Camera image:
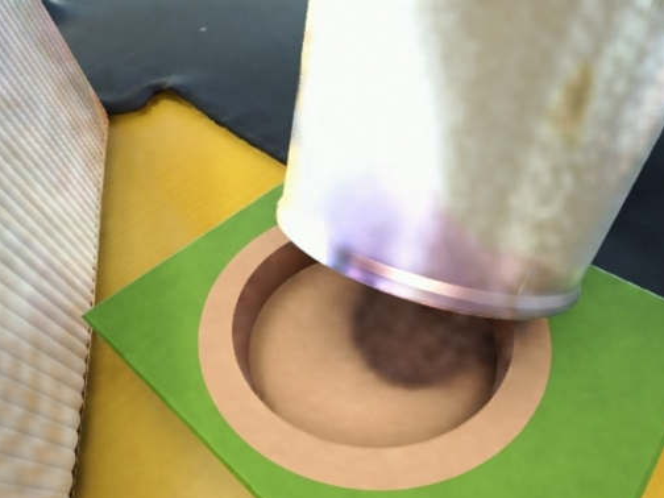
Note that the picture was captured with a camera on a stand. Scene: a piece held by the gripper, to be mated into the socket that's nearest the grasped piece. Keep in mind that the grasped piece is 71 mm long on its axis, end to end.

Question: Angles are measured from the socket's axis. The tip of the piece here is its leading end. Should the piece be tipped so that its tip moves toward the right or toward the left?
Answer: Its tip should move toward the right.
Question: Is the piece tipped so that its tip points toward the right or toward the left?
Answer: Its tip points toward the left.
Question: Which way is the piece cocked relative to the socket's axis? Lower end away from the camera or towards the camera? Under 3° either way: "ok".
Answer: Towards
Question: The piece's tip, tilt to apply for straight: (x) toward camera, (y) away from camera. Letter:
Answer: y
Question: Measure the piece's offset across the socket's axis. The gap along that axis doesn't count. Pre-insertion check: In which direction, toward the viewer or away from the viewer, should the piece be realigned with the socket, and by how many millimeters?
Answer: Toward the viewer, 9.2 mm
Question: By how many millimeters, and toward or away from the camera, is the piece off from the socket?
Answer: 9.2 mm away from the camera.
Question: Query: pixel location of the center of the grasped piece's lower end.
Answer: x=424, y=243
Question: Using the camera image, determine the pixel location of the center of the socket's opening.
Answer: x=370, y=312
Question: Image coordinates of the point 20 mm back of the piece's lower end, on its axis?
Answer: x=458, y=135
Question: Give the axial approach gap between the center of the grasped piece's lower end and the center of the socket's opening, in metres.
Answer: 0.0139 m
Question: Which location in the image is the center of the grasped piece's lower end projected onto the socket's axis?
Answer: x=368, y=271
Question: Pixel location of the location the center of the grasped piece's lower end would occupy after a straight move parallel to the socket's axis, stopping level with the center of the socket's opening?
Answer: x=417, y=287
